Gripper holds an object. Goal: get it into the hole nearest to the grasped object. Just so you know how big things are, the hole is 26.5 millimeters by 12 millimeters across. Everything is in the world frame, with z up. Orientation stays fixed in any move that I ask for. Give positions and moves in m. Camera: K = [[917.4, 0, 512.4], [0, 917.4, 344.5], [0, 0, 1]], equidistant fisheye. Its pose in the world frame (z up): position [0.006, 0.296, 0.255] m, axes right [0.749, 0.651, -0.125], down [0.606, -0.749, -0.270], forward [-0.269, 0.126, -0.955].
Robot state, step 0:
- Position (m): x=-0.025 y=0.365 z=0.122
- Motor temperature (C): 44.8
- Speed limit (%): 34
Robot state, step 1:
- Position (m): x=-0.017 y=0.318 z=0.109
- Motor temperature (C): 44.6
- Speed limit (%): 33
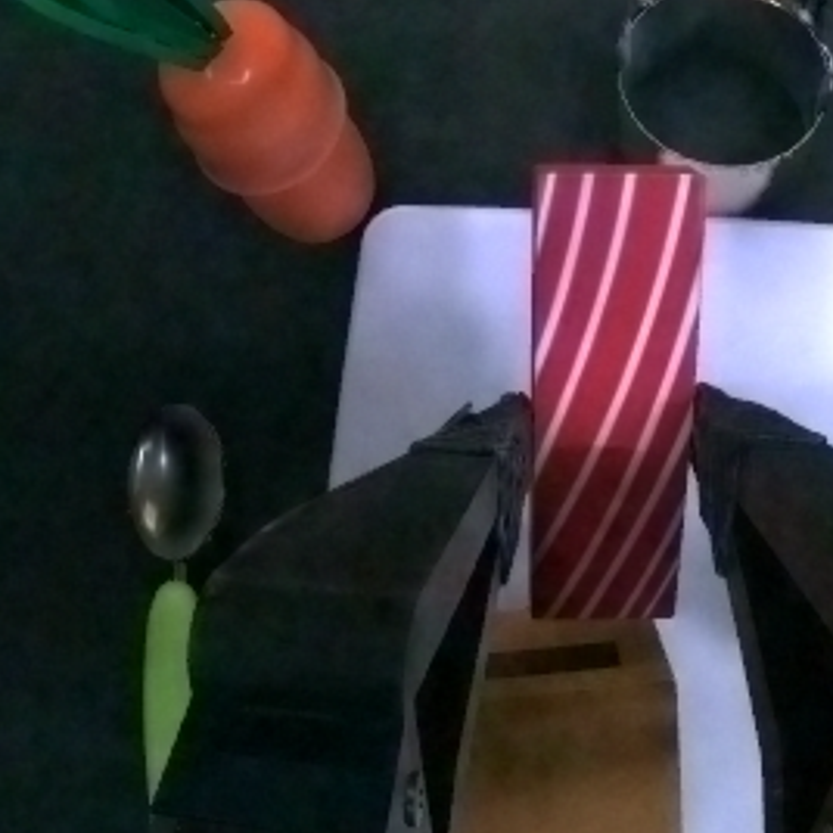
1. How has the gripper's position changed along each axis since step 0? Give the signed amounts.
x=0.008 y=-0.047 z=-0.013
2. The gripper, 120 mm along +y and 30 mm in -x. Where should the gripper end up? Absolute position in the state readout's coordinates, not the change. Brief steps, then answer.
Now at x=-0.017 y=0.318 z=0.109
Move by x=-0.030 y=0.120 z=0.000
x: -0.017 - 0.030 = -0.047
y: 0.318 + 0.120 = 0.438
z: 0.109 + 0.000 = 0.109
Final answer: x=-0.047 y=0.438 z=0.109
